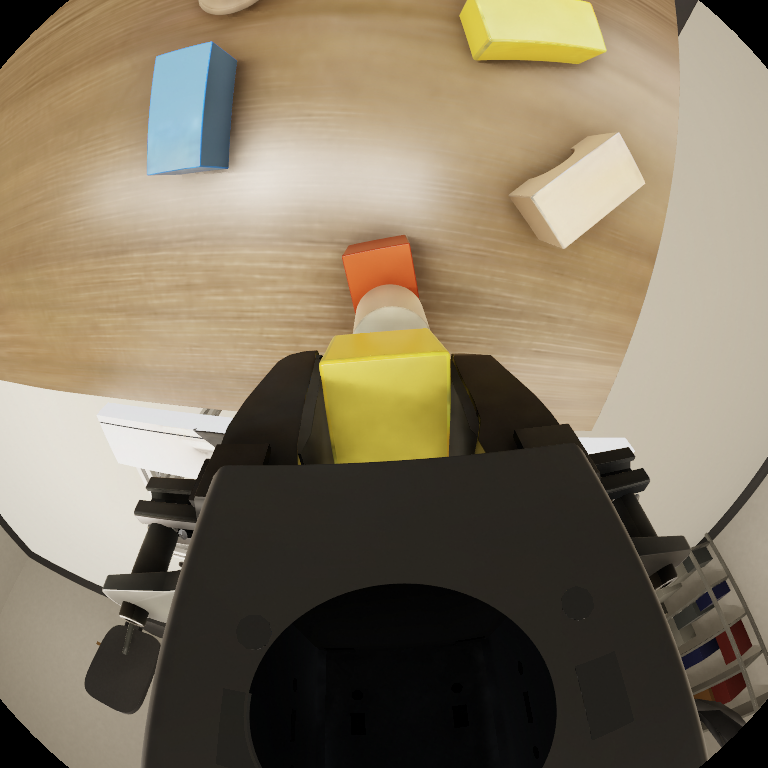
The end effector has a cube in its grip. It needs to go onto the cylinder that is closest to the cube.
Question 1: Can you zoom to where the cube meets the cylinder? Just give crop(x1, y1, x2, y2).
crop(260, 260, 520, 520)
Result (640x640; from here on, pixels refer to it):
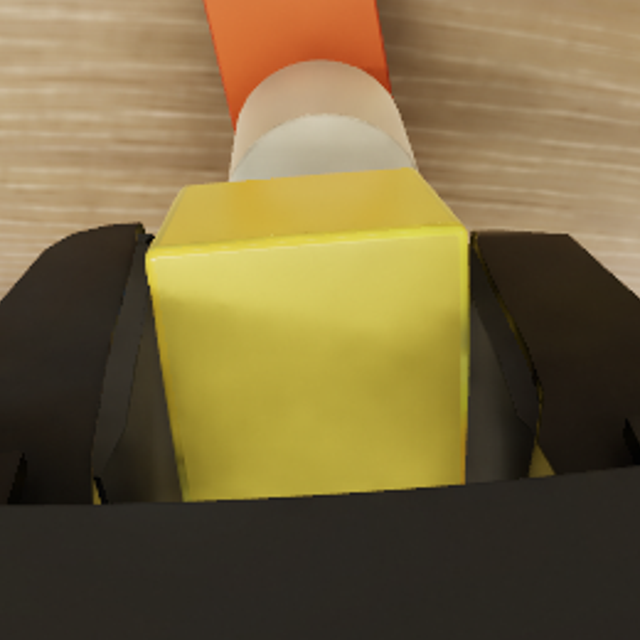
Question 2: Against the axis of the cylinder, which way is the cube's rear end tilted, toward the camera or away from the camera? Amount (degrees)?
Toward, 12 degrees
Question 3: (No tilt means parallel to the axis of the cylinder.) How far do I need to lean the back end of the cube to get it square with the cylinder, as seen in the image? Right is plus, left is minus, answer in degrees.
-2°
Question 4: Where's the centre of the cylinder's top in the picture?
[325, 210]
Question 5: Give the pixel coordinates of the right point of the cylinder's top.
[426, 205]
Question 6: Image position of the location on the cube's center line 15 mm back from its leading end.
[311, 332]
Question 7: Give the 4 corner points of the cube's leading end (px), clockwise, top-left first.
[177, 185], [418, 166], [425, 384], [204, 402]
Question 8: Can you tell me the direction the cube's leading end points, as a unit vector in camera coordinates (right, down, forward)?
[-0.03, -0.33, 0.94]
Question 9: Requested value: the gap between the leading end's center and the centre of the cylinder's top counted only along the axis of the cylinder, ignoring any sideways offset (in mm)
21.6 mm
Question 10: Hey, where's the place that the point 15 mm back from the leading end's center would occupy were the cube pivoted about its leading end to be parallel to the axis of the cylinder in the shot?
[309, 358]
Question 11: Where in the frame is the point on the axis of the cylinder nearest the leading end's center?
[331, 284]
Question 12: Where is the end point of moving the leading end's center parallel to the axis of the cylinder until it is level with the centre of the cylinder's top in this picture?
[305, 214]
